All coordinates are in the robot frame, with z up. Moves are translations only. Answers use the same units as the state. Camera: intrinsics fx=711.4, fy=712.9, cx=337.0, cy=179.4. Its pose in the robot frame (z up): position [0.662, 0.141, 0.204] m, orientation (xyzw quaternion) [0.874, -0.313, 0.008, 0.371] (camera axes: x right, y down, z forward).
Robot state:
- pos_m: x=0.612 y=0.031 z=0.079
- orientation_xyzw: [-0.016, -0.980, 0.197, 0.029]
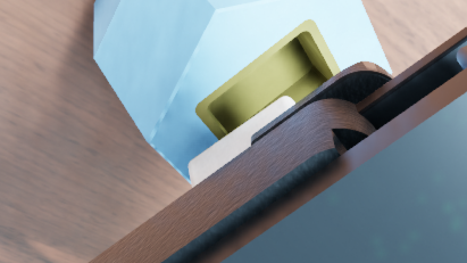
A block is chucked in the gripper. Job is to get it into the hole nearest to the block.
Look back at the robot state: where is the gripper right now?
x=0.612 y=0.031 z=0.079

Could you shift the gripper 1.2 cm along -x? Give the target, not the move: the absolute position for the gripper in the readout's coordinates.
x=0.600 y=0.031 z=0.079
